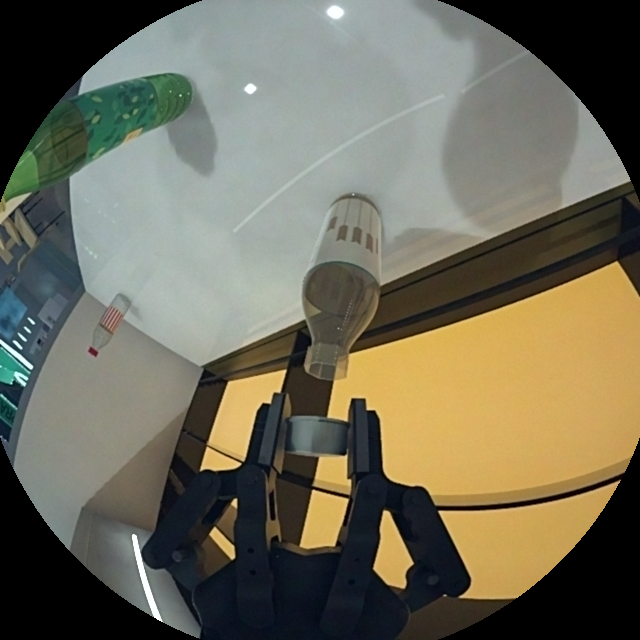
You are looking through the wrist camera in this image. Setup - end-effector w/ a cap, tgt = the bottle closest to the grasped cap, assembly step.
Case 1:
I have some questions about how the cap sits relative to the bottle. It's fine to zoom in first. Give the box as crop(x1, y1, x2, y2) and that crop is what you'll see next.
crop(230, 310, 410, 490)
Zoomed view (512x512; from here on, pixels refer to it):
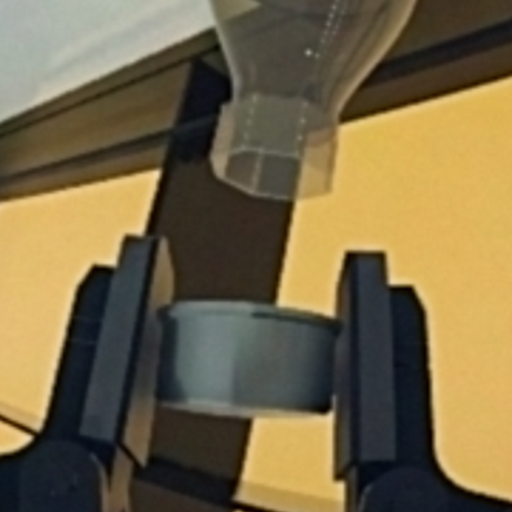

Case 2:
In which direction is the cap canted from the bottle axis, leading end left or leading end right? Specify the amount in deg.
left, 7°

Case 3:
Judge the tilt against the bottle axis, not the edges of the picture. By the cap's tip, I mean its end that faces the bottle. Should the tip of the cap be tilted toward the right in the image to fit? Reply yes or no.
yes

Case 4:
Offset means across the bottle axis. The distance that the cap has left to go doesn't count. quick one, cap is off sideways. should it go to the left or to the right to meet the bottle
to the left

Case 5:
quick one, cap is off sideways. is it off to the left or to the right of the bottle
to the right

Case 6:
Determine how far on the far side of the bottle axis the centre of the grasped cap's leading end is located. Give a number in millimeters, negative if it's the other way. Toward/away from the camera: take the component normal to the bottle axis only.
-8.3

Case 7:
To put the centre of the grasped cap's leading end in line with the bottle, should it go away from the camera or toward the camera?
away

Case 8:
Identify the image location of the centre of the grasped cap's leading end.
(249,323)

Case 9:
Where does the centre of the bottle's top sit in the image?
(272,176)

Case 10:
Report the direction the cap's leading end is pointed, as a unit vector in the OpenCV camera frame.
[0.07, -0.80, 0.59]

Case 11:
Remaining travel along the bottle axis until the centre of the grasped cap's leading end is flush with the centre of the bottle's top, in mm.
32.1 mm

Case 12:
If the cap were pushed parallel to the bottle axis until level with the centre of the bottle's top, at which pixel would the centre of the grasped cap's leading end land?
(281,161)

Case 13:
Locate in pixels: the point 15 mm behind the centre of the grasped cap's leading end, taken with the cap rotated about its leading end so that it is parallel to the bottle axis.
(232,404)
